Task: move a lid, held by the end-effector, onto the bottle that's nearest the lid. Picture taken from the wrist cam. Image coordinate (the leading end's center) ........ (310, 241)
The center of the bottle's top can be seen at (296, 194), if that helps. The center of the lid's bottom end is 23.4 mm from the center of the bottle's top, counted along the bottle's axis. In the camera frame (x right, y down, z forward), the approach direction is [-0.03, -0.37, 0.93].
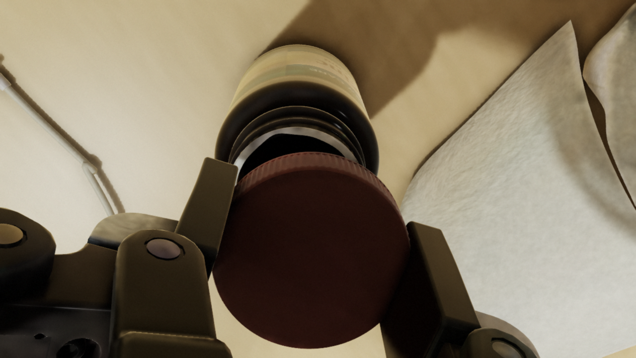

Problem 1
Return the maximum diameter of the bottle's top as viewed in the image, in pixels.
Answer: 138 px
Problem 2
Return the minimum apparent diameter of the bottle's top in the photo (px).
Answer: 127 px
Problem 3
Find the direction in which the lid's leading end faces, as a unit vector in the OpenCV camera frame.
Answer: [-0.05, -0.32, 0.95]
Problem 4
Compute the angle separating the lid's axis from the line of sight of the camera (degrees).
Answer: 25 degrees
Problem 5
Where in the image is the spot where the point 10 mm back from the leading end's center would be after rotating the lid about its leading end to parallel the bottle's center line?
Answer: (310, 264)
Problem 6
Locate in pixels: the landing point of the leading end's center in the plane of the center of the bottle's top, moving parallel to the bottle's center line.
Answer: (308, 199)
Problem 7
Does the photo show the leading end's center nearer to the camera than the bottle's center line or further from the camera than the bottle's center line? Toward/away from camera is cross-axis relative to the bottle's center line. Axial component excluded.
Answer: Further
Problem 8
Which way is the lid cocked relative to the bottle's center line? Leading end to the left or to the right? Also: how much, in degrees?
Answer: Left, 1 degree
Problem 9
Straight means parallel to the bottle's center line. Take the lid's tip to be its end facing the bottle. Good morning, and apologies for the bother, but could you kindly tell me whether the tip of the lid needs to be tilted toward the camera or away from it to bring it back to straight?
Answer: Toward
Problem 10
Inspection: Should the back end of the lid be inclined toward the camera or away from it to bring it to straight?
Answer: The back end should be inclined 3° away from the camera.
